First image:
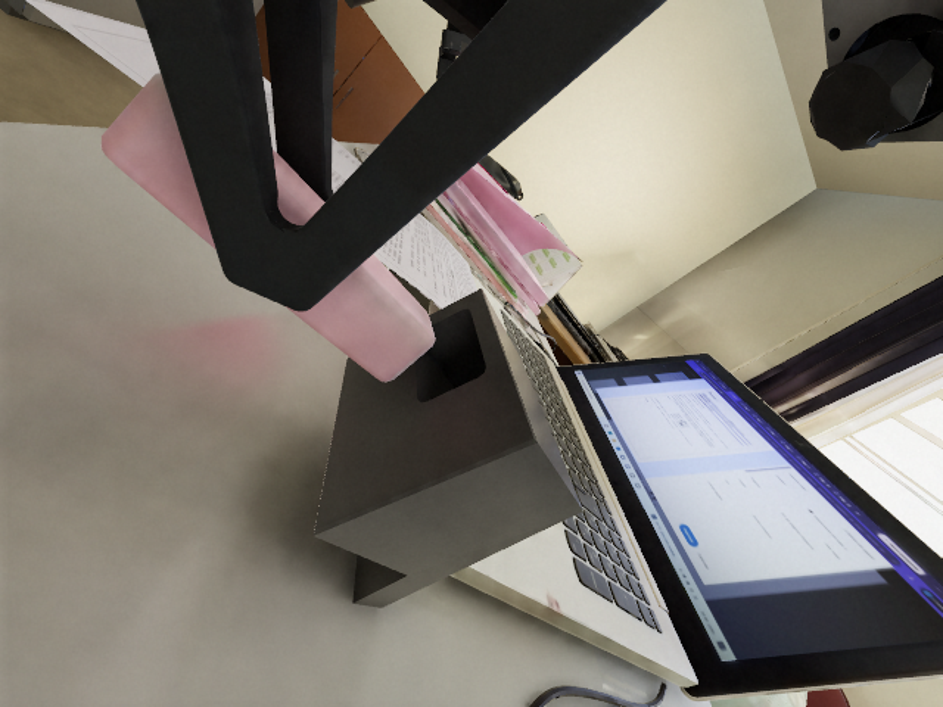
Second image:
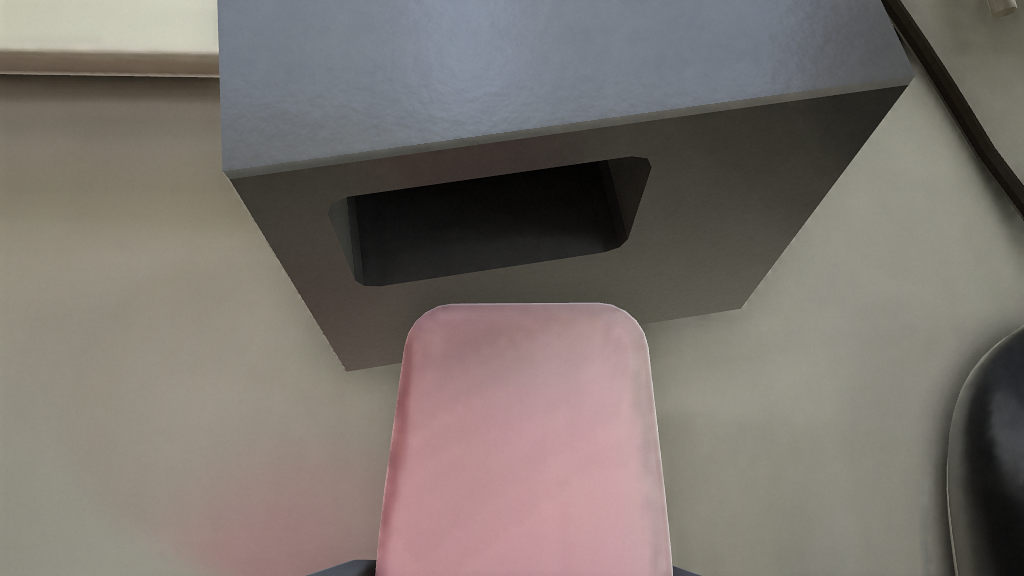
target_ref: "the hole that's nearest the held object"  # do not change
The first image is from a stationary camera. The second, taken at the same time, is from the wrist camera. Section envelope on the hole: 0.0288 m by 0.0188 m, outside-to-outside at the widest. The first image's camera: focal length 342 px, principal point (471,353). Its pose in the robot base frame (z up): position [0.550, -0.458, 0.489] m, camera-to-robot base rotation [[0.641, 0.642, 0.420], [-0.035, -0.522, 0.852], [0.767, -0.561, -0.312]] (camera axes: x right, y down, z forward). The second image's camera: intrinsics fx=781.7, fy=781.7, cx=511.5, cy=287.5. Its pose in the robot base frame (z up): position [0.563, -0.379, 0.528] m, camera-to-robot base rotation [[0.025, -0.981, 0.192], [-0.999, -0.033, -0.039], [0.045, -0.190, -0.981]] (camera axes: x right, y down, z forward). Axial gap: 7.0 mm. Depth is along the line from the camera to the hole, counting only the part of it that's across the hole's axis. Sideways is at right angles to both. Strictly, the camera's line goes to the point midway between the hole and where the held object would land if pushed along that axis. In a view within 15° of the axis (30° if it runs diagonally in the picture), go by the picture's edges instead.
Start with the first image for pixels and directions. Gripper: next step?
Tilt the held object's tail end 7° right and 13° toward the camera, pivoting on its leading end. Roll it 11° clockwise, as seen from its tail end. Move the held object 6.6 mm right. Then guide it straight in.
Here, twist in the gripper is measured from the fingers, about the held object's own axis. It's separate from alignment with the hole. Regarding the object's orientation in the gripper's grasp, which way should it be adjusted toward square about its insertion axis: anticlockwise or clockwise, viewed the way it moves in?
Clockwise
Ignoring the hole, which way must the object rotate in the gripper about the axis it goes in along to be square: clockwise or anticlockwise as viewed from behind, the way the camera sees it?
clockwise
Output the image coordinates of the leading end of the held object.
(412,350)
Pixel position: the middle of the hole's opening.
(446,351)
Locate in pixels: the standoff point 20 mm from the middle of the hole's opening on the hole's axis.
(403,294)
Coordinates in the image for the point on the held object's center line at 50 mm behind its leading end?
(225,173)
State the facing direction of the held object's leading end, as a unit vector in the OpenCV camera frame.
[0.62, 0.65, 0.44]
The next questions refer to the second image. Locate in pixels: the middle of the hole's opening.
(492,228)
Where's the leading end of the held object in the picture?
(530,313)
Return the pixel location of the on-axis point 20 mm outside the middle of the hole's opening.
(530,431)
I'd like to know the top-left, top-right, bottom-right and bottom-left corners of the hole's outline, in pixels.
(321,200), (656,152), (625,249), (359,289)
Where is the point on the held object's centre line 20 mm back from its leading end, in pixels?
(529,522)
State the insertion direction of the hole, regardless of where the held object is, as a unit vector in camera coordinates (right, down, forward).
[-0.17, -0.91, 0.39]
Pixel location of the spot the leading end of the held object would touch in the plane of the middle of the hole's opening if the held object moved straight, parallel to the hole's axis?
(518,251)
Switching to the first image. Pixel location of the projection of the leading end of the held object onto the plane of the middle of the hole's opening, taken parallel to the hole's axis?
(426,367)
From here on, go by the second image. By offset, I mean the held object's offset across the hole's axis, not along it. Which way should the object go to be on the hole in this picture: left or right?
left
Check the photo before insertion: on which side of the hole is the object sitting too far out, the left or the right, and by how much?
The right, 2.1 mm
